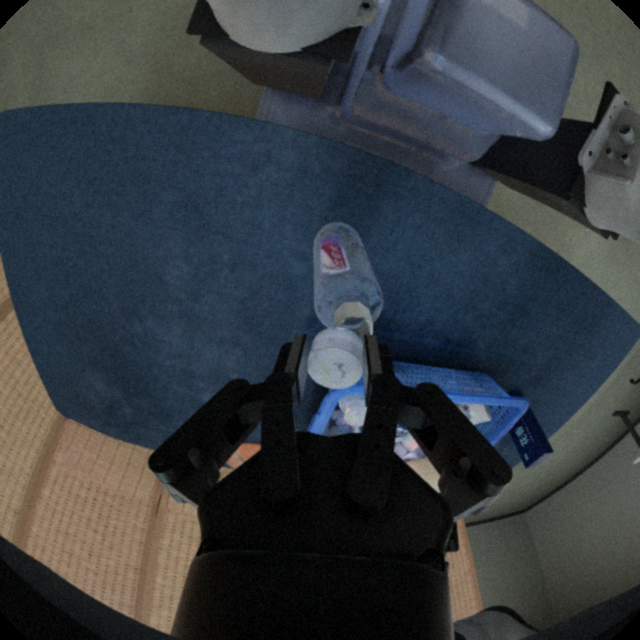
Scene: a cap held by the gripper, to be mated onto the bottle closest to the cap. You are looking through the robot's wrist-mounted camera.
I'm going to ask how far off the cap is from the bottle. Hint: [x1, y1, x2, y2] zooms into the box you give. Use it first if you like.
[280, 300, 390, 410]
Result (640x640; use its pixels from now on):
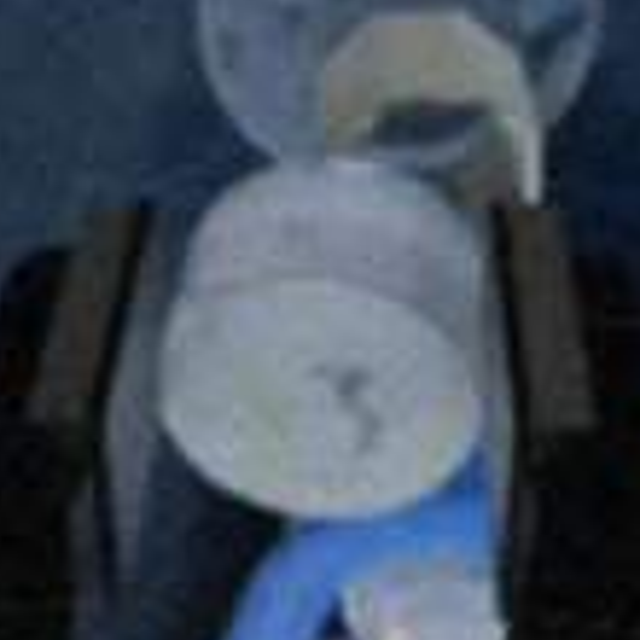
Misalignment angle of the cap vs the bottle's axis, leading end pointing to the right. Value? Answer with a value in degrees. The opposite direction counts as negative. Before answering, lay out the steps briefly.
Leading end at [338, 279]
20 mm back along its center line: [318, 398]
If it were straight, that would be at [354, 409]
The difference has a component of 33.6 px to the left
At about 9.96 px/mm, that's 33.6 / 9.96 = 3.4 mm
Its back end leans asin(3.4 / 20) = 10° that way, so its leading end points to the right
=> +10
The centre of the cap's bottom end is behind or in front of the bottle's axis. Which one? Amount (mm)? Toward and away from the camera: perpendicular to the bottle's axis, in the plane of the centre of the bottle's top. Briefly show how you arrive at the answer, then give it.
Leading end at [338, 279], bottle at [431, 184]
Gap along the axis ≈ 17.4 mm
Pushed straight on, it lands at [327, 180]
Its miss has a component of 20.6 px toward the viewer
Scale that way ≈ 6.64 px/mm
Offset = 20.6 / 6.64 = 3.1 mm
=> In front, 3.1 mm
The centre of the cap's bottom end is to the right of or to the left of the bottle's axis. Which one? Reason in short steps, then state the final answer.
Leading end at [338, 279], bottle at [431, 184]
Gap along the axis ≈ 17.4 mm
Pushed straight on, it lands at [327, 180]
Its miss has a component of 102.8 px to the left
Scale that way ≈ 8.51 px/mm
Offset = 102.8 / 8.51 = 12.1 mm
=> Left
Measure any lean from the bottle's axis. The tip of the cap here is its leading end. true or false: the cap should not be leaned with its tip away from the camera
true
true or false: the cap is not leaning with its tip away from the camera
false
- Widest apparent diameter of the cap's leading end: 300 px
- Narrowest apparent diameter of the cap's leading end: 237 px
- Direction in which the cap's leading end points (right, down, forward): [0.15, -0.52, 0.84]
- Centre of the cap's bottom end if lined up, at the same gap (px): [450, 282]
